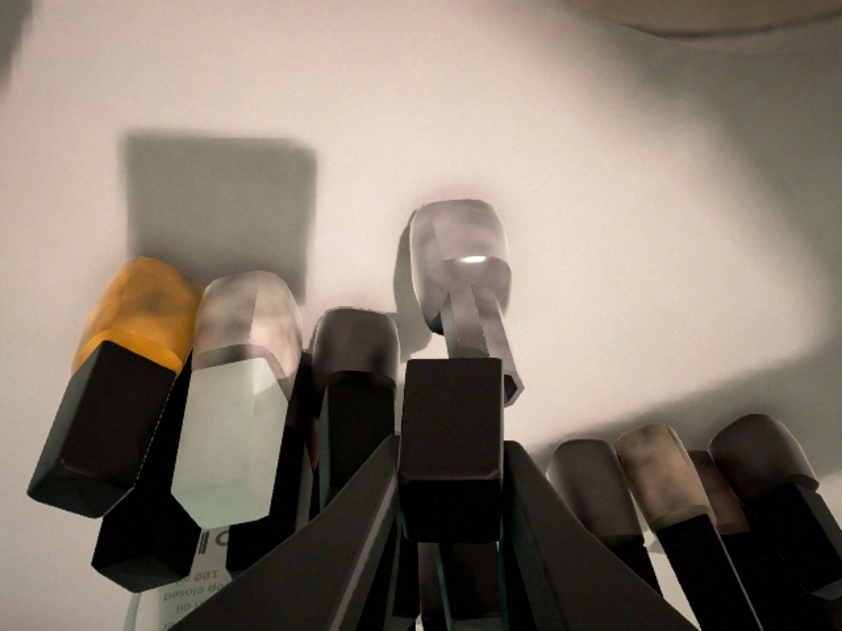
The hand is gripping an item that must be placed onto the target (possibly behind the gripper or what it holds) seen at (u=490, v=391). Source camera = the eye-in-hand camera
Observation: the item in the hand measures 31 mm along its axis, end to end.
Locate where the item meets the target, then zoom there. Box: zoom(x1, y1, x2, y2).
zoom(310, 290, 620, 600)
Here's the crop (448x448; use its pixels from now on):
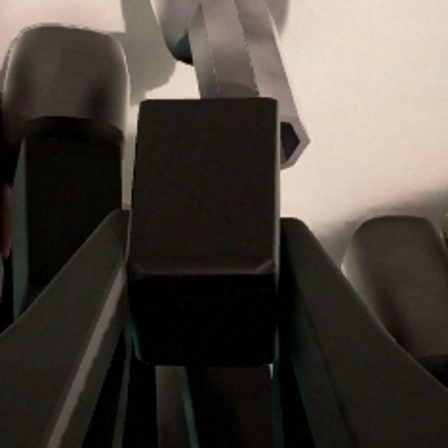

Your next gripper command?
Swing the item's back end 7° to the right and 14° further from the camera, pivoting on its leading end. Move the item 7 mm to the right and 5 mm further from the camera. Then slide it straight on.

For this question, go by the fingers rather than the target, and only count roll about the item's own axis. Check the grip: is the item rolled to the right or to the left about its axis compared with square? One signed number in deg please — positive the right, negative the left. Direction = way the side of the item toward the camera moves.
-5

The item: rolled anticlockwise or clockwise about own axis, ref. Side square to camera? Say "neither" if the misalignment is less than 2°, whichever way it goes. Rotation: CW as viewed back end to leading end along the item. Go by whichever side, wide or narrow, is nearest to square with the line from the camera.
anticlockwise

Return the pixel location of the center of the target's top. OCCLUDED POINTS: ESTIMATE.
[260, 145]

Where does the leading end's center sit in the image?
[211, 156]

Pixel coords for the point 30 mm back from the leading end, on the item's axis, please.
[203, 314]

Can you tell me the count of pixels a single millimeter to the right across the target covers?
6.7

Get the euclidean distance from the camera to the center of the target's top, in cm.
13.2 cm

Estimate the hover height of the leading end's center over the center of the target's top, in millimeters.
4 mm

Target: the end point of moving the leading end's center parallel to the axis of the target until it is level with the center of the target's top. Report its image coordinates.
[207, 135]

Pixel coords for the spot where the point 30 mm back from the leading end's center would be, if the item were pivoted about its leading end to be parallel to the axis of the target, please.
[247, 349]
